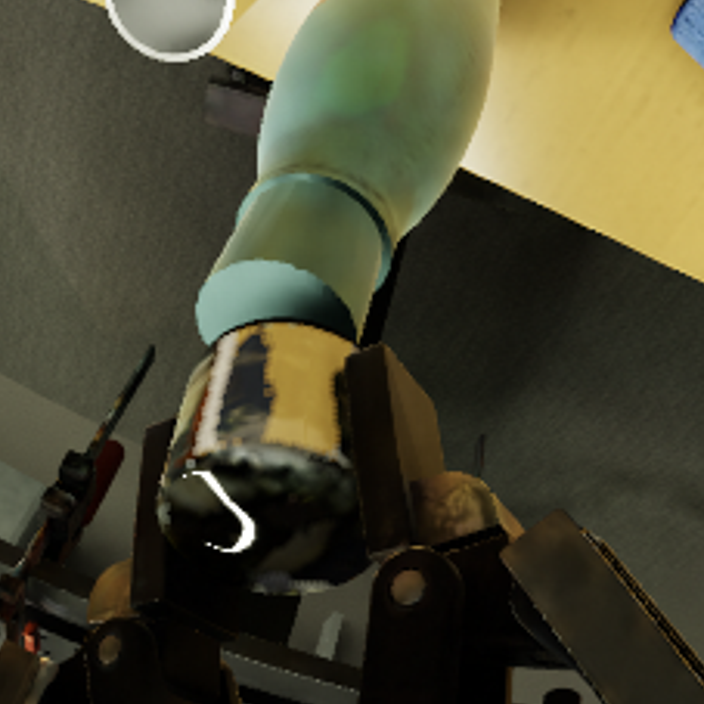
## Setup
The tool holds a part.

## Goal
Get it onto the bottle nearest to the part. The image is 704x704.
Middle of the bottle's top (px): (275, 330)
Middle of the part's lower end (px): (289, 393)
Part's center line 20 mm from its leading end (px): (281, 471)
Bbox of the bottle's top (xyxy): [195, 261, 356, 392]
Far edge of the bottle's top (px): (253, 384)
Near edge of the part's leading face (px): (318, 321)
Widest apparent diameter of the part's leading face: 192 px
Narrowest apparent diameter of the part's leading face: 143 px
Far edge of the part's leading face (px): (263, 456)
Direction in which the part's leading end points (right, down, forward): [0.00, -0.46, 0.89]
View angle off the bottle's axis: 42°
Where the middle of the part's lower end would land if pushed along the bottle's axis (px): (300, 363)
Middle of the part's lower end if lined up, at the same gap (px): (262, 359)

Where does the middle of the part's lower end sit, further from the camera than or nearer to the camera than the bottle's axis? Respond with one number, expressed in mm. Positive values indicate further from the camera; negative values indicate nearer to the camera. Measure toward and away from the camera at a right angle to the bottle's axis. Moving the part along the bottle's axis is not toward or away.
6

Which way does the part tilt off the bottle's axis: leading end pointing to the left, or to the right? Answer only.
Left

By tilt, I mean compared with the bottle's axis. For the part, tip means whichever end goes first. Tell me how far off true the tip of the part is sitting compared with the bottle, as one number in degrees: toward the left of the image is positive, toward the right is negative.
10°

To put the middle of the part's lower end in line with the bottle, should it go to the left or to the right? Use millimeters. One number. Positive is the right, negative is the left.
-7

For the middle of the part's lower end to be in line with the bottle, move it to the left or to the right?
Left
